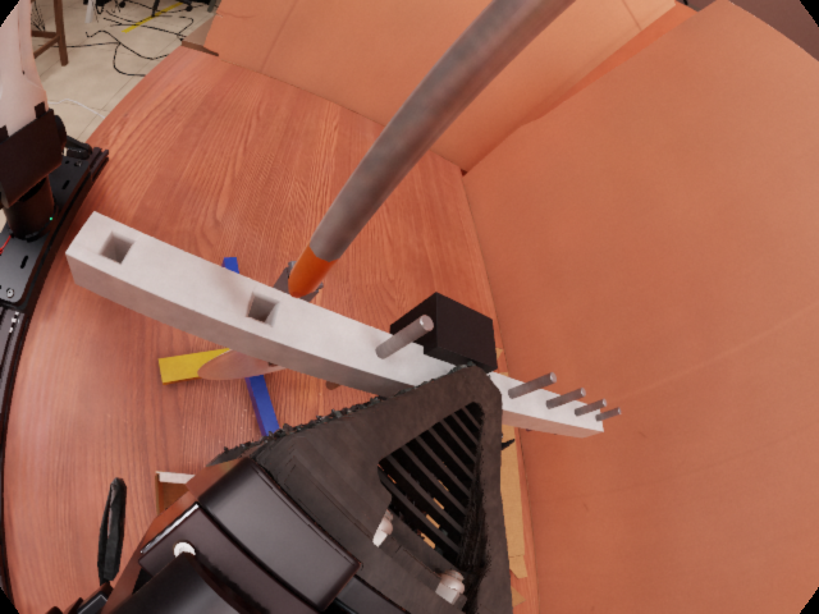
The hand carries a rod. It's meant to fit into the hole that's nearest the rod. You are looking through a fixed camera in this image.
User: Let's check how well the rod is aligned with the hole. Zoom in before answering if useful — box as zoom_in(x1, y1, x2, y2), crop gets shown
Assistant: zoom_in(200, 150, 430, 380)
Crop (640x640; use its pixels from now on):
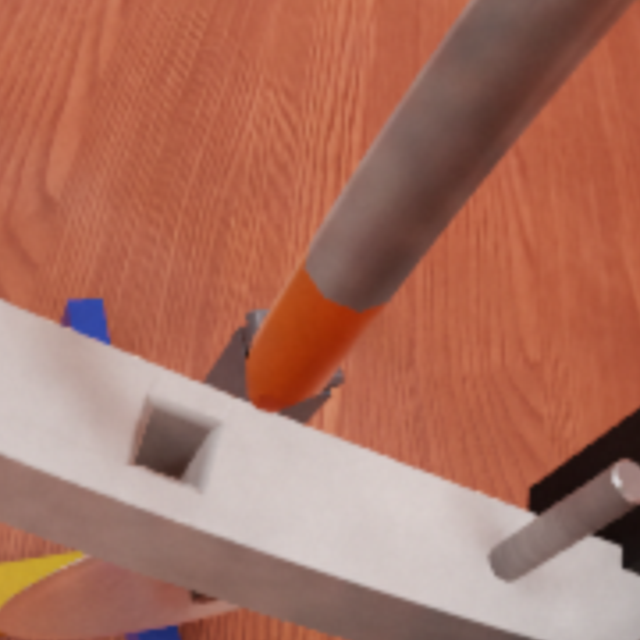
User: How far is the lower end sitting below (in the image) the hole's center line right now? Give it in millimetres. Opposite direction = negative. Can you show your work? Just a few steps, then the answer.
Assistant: Lower end at (266, 397), hole at (175, 442)
Gap along the axis ≈ 22.2 mm
Pushed straight in, it lands at (182, 519)
Its miss has a component of 71.2 px down in the image
Scale that way ≈ 10.58 px/mm
Offset = 71.2 / 10.58 = 6.7 mm
=> 6.7
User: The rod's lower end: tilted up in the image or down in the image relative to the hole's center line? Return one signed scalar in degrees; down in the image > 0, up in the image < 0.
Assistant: 1
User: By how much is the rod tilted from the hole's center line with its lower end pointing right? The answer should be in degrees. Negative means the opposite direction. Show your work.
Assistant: Lower end at (266, 397)
20 mm back along its center line: (398, 200)
If it were straight, that would be at (404, 210)
The difference has a component of 7.7 px left
At about 19.51 px/mm, that's 7.7 / 19.51 = 0.4 mm
Its back end leans asin(0.4 / 20) = 1° that way, so its lower end points right
=> 1
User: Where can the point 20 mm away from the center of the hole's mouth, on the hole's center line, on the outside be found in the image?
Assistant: (246, 321)
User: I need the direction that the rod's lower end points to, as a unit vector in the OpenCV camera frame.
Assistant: [-0.57, 0.45, 0.69]
